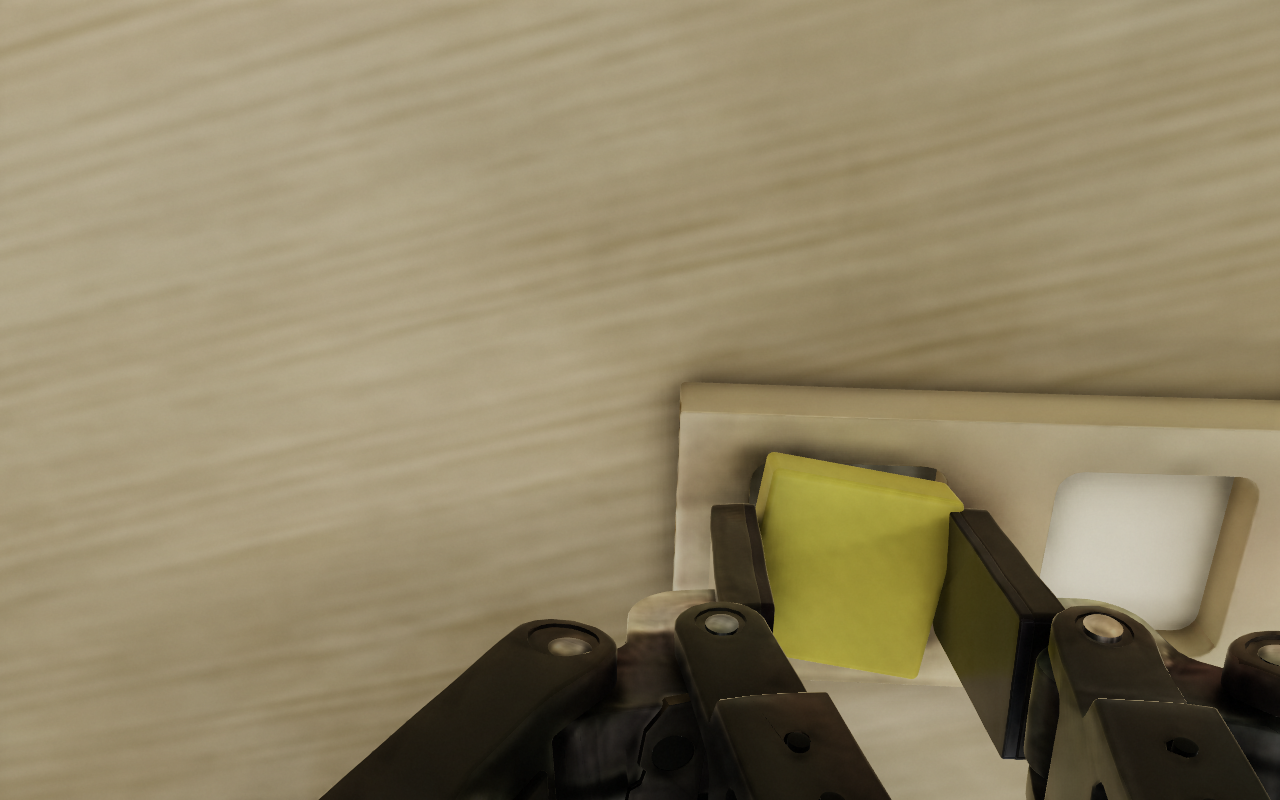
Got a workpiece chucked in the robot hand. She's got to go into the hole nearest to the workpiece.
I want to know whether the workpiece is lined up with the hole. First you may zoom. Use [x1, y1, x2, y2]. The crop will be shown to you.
[650, 310, 1030, 690]
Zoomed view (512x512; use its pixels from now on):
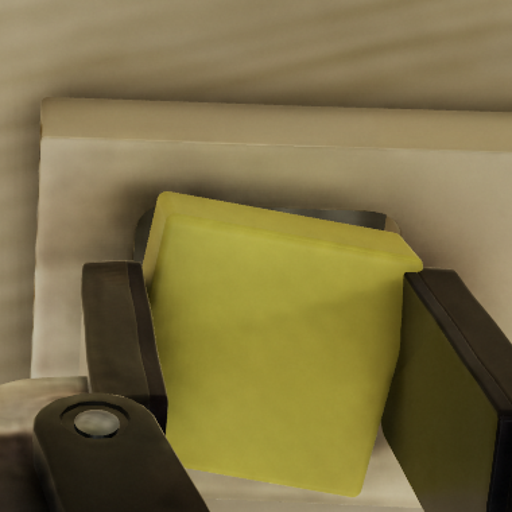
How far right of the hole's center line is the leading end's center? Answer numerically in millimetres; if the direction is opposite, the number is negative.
-0.5
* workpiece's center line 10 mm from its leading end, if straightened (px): (262, 371)
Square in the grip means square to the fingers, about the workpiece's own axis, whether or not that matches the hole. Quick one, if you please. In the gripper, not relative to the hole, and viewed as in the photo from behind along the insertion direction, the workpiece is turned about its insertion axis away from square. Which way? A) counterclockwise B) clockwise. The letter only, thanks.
B
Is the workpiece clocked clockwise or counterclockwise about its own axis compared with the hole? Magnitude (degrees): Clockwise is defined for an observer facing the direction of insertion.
clockwise, 9.0°
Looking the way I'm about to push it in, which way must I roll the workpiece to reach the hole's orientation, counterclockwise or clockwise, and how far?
Counterclockwise, 9.0°.
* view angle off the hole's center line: 32.1°
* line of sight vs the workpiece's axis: 24.1°
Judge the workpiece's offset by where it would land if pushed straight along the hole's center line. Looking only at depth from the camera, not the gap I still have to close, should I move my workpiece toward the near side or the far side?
Toward the far side.
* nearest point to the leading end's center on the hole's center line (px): (263, 358)
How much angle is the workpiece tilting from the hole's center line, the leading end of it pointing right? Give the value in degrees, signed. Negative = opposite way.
-4.3
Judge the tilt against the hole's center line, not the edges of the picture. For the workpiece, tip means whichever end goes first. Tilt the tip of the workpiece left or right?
Right
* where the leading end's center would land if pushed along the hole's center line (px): (245, 302)
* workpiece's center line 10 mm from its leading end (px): (266, 359)
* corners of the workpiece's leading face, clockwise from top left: (158, 187), (402, 231), (340, 460), (106, 418)
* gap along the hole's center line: 6.0 mm
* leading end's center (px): (251, 326)
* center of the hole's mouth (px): (257, 333)
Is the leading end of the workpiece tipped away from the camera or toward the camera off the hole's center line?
away
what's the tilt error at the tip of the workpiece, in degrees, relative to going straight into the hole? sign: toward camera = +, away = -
-8.1°
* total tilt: 9.1°
